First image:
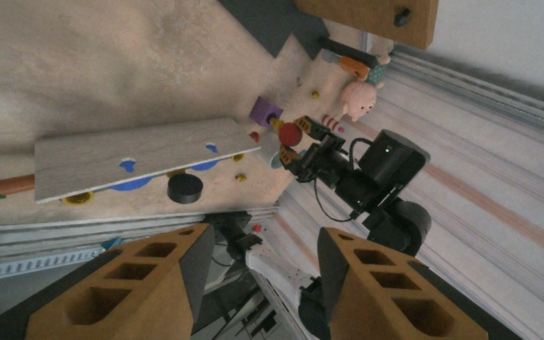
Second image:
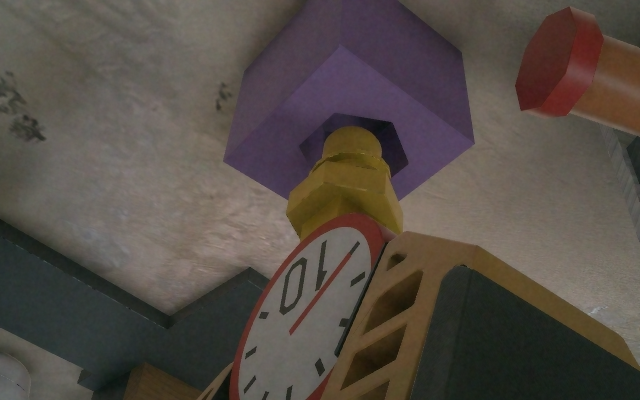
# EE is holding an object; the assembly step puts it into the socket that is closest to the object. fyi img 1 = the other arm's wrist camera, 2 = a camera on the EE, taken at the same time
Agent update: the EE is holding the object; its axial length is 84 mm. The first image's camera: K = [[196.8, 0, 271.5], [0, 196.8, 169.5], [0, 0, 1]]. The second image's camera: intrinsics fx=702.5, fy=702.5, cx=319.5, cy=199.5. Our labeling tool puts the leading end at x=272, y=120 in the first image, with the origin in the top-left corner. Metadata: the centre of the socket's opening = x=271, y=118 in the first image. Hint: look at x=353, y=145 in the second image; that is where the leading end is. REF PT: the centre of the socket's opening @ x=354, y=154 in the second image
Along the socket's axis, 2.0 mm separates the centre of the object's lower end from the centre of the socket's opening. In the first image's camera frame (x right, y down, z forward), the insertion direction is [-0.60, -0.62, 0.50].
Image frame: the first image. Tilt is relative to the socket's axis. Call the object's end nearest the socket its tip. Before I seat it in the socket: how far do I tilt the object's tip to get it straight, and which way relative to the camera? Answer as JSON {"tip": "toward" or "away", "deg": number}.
{"tip": "away", "deg": 3}
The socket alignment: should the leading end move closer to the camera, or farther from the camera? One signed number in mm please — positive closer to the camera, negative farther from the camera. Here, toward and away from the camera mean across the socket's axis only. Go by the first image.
4.2
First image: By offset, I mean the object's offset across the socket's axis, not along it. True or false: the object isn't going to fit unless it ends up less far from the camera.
True
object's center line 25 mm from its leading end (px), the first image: x=279, y=126
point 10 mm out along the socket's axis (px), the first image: x=274, y=120
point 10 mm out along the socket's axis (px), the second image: x=353, y=180
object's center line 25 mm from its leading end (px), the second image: x=345, y=213
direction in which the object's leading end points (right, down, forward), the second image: [0.10, -0.69, 0.72]
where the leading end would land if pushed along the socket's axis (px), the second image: x=353, y=140
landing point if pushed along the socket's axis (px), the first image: x=271, y=120
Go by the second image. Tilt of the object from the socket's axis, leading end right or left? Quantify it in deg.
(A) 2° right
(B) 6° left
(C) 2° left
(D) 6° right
A
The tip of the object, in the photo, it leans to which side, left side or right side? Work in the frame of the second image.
right
